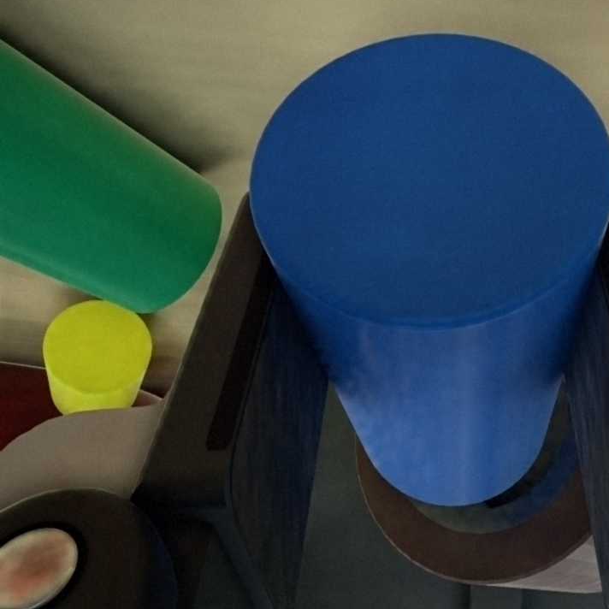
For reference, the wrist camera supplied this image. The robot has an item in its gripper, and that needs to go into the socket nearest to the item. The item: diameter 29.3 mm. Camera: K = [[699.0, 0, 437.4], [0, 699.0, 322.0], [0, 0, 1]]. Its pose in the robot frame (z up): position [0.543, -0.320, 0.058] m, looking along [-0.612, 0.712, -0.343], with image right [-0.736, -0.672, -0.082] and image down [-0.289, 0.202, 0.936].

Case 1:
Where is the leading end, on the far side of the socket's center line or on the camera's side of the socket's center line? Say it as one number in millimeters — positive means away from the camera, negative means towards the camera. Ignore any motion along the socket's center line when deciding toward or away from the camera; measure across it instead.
-1.7
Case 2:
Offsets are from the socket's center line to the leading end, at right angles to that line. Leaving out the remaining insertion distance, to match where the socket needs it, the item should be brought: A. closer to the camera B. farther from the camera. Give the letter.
B
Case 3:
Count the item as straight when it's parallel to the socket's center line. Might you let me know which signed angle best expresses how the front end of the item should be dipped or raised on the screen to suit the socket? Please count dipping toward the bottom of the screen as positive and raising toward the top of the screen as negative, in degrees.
-17°
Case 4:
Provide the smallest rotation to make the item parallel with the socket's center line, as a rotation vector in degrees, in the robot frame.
[-2, -6, 27]
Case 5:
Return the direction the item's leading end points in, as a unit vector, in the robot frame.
[-0.71, 0.69, 0.11]
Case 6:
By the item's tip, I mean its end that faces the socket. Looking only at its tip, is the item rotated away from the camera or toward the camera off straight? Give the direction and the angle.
Away from the camera, 23°
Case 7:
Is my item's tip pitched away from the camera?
Yes.
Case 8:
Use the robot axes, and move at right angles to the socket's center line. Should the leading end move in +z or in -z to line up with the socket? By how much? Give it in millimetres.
2.1 mm -z
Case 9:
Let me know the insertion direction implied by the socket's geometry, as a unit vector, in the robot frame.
[-0.96, 0.29, 0.00]
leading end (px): (452, 412)
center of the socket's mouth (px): (480, 415)
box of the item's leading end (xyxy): [359, 328, 546, 506]
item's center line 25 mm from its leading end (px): (446, 345)
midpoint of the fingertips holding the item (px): (440, 246)
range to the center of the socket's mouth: 12.1 cm
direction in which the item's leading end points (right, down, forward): [0.05, 0.45, 0.89]
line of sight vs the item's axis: 19°
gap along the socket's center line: 11.1 mm
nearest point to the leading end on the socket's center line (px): (448, 399)
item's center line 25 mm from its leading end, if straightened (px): (356, 366)
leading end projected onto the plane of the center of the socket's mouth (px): (484, 427)
